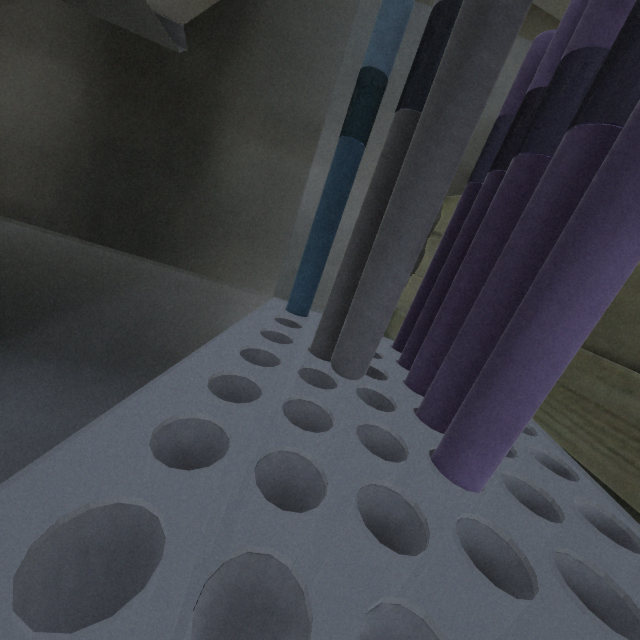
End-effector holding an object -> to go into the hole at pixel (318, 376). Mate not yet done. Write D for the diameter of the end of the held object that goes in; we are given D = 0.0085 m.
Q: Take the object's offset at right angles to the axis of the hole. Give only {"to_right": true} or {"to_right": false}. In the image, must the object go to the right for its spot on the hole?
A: {"to_right": false}
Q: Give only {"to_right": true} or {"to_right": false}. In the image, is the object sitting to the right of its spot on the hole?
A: {"to_right": true}
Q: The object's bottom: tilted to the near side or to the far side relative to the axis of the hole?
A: far side
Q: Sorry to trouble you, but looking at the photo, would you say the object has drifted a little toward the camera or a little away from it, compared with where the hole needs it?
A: away
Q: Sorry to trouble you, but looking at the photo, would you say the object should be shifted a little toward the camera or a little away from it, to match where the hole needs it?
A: toward
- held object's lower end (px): (346, 370)
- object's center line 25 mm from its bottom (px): (388, 267)
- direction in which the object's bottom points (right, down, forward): [-0.28, 0.87, 0.41]
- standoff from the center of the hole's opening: 2.4 mm
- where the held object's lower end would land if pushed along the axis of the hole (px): (342, 379)
